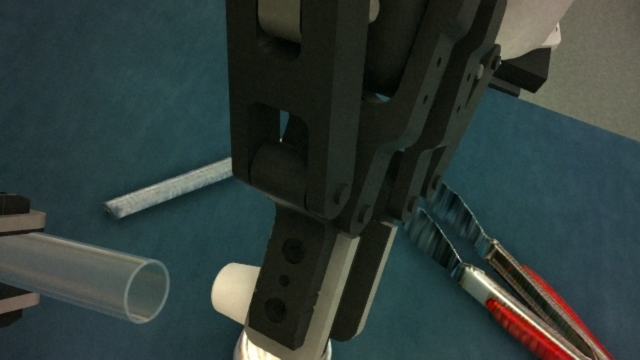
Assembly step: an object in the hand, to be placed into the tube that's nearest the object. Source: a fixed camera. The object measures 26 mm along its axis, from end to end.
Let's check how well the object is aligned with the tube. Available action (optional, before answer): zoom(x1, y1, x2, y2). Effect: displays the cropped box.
zoom(110, 160, 280, 330)
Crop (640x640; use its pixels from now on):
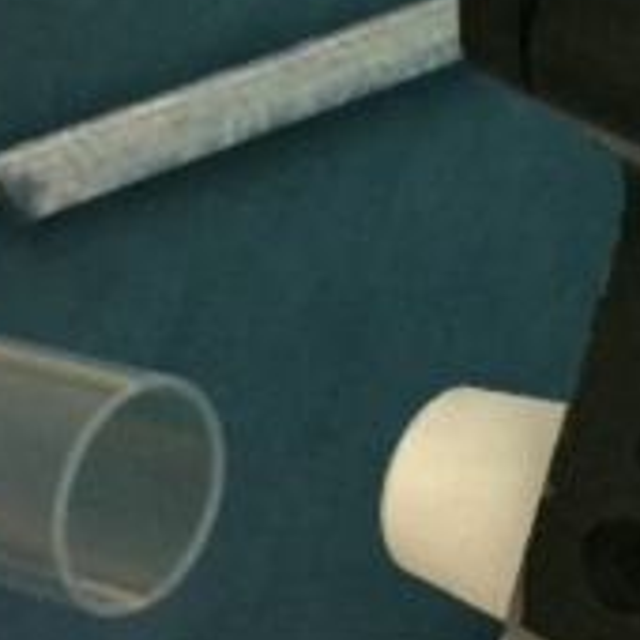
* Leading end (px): (434, 476)
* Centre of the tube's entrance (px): (147, 496)
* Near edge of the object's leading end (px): (385, 461)
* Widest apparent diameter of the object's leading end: 195 px
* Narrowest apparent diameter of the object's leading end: 98 px
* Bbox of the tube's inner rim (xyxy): [70, 390, 218, 604]
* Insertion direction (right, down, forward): [-0.89, -0.13, 0.44]
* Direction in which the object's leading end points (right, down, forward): [-0.88, -0.20, 0.43]
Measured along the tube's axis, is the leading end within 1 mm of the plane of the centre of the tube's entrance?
No
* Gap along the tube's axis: 29.8 mm
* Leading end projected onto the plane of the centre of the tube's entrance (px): (149, 405)
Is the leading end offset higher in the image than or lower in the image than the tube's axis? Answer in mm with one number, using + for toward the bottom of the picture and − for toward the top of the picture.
-7.5
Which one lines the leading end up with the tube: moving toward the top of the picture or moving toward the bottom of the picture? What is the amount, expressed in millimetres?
Down, 7.5 mm
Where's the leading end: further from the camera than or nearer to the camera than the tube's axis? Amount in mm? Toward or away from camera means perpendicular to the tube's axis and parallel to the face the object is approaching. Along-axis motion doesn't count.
Nearer, 3.3 mm
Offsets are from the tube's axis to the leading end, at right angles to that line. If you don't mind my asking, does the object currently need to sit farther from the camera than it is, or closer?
farther
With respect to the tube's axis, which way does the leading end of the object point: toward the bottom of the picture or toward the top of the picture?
Up
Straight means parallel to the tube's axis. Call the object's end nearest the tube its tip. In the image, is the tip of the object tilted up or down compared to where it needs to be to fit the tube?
up
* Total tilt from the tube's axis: 4°
